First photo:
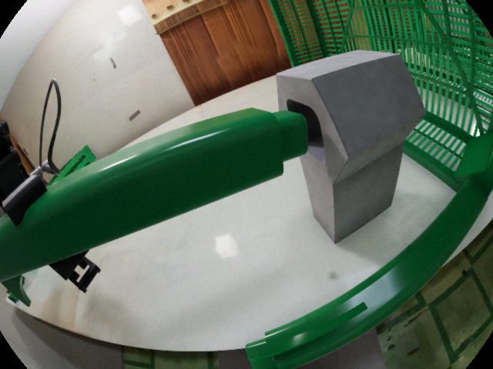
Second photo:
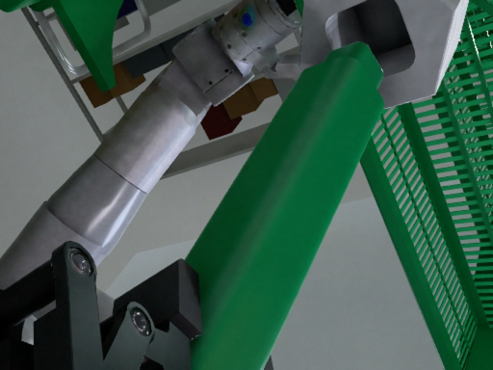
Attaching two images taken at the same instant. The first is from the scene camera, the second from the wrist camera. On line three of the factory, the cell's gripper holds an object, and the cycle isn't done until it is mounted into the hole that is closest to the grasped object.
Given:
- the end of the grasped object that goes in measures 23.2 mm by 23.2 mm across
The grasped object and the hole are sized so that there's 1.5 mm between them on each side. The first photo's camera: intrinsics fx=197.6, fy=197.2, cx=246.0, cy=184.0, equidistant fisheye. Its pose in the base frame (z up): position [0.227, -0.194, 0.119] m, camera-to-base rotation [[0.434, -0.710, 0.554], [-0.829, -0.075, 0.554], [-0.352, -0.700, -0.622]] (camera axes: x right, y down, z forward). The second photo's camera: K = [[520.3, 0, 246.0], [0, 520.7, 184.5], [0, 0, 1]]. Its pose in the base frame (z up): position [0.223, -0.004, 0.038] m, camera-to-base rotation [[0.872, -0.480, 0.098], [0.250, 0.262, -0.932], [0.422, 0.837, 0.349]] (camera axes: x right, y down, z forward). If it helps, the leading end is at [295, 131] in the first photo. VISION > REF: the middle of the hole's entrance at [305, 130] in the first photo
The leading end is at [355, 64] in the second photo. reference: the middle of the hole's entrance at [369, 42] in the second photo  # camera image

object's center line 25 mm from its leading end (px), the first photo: [236, 149]
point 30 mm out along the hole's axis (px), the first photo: [242, 160]
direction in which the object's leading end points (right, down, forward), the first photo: [0.90, -0.35, 0.26]
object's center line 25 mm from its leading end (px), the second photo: [329, 113]
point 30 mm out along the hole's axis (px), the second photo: [341, 75]
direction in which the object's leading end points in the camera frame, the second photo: [0.44, -0.73, 0.53]
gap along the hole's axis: 6.7 mm
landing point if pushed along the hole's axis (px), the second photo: [361, 57]
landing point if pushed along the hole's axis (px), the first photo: [309, 124]
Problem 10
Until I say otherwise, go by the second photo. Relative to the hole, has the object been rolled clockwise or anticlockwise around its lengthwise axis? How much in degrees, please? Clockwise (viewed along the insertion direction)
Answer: anticlockwise, 2 degrees
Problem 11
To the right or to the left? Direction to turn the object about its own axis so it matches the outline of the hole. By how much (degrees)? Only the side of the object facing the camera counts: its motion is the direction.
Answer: right, 2 degrees
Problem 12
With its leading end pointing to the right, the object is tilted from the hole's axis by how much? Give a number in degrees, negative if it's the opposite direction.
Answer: 1
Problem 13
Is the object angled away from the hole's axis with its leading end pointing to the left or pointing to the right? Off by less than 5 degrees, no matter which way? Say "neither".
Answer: neither
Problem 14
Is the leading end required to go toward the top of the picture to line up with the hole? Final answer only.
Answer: yes
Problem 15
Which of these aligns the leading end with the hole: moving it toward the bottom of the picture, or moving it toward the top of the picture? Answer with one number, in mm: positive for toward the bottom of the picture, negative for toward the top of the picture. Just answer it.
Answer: -5.8
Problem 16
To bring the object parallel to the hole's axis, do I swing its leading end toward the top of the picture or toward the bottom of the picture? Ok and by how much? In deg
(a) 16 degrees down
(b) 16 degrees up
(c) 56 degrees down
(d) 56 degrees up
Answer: a
